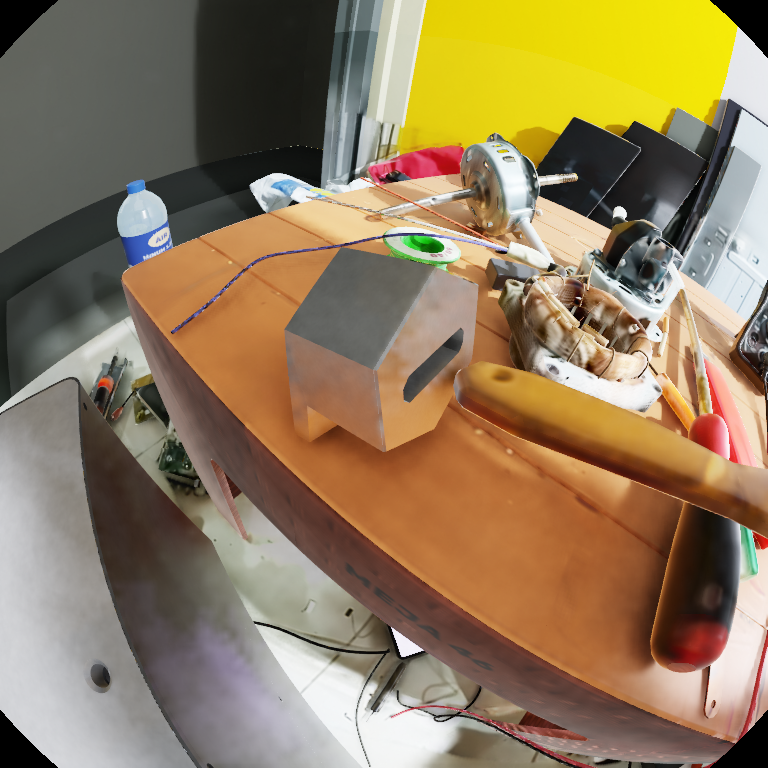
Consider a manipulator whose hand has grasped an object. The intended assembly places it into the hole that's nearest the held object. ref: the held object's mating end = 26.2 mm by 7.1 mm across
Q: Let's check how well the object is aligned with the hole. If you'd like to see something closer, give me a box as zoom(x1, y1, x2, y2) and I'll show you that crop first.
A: zoom(318, 180, 768, 630)
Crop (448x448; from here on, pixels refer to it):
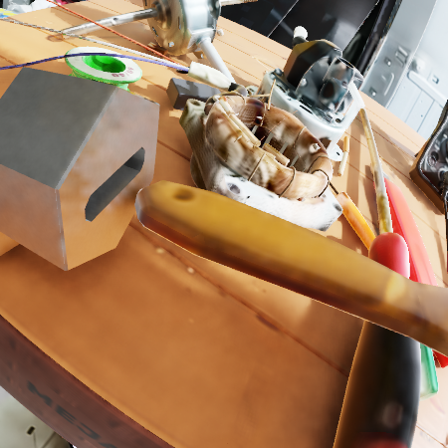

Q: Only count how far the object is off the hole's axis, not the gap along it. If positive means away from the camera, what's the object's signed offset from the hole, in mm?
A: +17 mm

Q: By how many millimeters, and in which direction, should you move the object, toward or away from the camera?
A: 17 mm toward the camera

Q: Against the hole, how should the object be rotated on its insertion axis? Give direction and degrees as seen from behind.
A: Anticlockwise 13.3°

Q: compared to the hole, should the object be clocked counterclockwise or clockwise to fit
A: counterclockwise

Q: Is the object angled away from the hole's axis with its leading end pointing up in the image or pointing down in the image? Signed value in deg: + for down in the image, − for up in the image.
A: +0.6

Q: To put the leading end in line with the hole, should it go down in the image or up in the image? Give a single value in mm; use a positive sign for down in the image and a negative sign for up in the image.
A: 0

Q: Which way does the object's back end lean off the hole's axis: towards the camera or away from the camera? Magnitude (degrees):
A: 1.2° away

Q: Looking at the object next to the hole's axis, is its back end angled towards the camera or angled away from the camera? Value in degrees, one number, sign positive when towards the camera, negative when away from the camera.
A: -1.2

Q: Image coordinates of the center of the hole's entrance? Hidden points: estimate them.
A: (118, 182)

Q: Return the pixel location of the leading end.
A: (140, 193)

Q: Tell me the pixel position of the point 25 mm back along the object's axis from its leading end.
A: (221, 227)

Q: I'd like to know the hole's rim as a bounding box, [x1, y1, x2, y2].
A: [84, 147, 145, 221]

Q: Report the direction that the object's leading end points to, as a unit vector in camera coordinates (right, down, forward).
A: [-0.79, -0.36, 0.49]

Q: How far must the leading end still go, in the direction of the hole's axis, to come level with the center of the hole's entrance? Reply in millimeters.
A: 0 mm

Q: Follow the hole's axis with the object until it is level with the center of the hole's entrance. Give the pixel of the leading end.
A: (139, 192)

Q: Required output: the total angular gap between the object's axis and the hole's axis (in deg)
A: 1.3
